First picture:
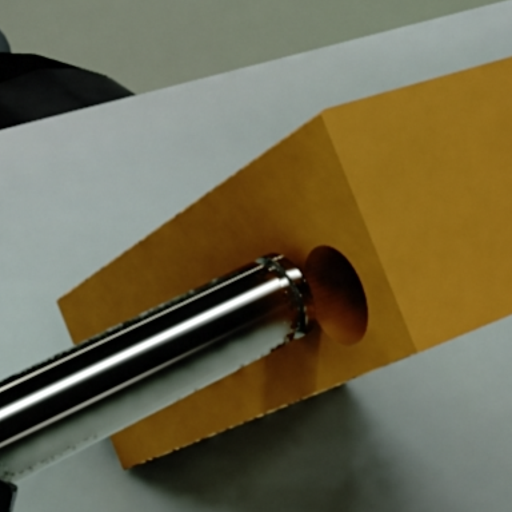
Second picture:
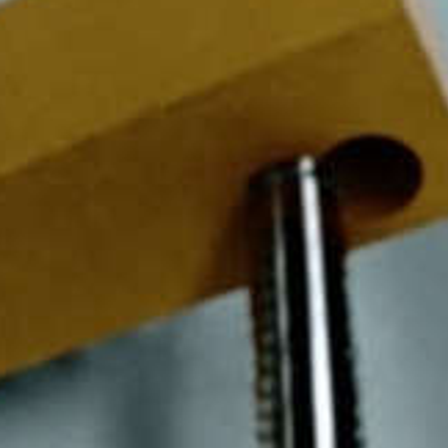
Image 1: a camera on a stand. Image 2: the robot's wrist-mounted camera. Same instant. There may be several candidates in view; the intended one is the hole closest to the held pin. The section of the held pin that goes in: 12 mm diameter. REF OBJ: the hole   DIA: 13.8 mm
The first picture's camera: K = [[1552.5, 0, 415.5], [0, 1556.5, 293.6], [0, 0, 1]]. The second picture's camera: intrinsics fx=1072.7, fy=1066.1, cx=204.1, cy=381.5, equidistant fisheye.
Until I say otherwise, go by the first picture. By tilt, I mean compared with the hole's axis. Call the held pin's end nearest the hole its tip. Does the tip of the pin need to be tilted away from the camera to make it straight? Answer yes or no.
yes
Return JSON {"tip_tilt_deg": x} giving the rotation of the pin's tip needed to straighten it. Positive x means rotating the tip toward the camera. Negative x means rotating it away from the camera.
{"tip_tilt_deg": -2}
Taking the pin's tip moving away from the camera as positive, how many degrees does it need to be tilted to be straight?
2°
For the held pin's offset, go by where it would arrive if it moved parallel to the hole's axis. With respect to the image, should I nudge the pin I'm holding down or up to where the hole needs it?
down
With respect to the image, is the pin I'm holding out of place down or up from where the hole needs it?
up
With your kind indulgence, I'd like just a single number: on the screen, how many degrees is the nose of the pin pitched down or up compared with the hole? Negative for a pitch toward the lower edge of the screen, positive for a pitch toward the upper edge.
+6°
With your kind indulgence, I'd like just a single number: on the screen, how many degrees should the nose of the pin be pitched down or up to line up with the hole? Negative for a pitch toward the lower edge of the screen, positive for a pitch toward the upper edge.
-6°
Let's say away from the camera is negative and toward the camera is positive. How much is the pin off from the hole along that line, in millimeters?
-9.1 mm
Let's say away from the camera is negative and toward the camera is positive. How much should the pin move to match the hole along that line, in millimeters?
+9.1 mm
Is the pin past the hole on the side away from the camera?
Yes
